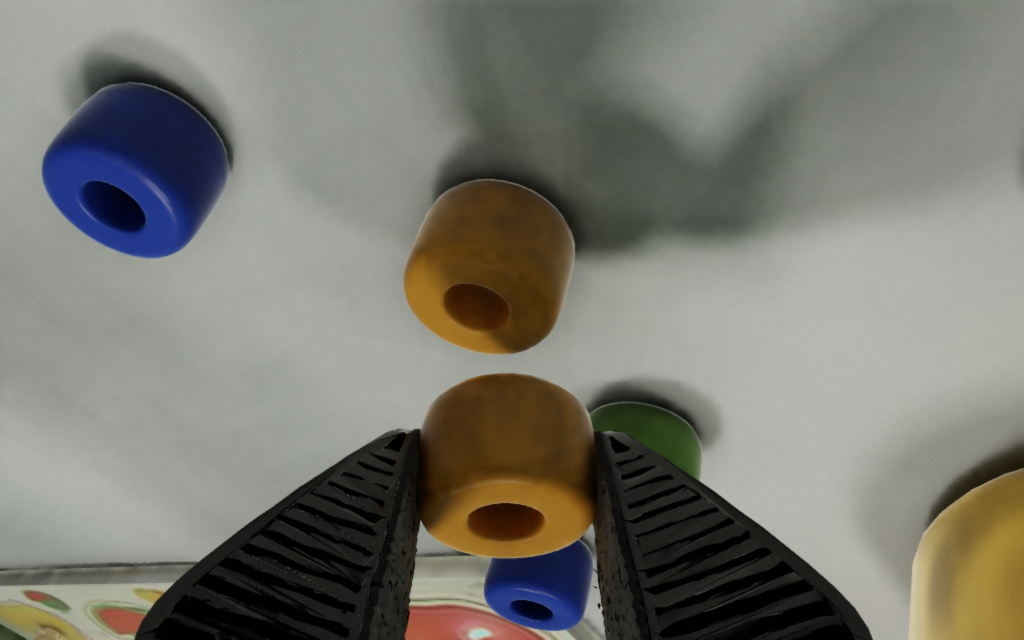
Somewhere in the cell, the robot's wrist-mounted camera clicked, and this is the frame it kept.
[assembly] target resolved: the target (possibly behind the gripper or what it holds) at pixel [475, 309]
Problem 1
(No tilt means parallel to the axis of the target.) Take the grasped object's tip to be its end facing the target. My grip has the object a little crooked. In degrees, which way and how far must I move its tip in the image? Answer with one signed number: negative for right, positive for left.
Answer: -13.2°

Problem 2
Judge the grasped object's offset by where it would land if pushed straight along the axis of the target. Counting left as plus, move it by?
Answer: 10.6 mm

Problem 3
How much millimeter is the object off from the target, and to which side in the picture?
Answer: 10.6 mm to the right

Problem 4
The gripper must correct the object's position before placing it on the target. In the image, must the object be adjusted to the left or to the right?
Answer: To the left

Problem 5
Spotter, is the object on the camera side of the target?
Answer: No

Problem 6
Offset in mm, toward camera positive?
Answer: -5.1 mm
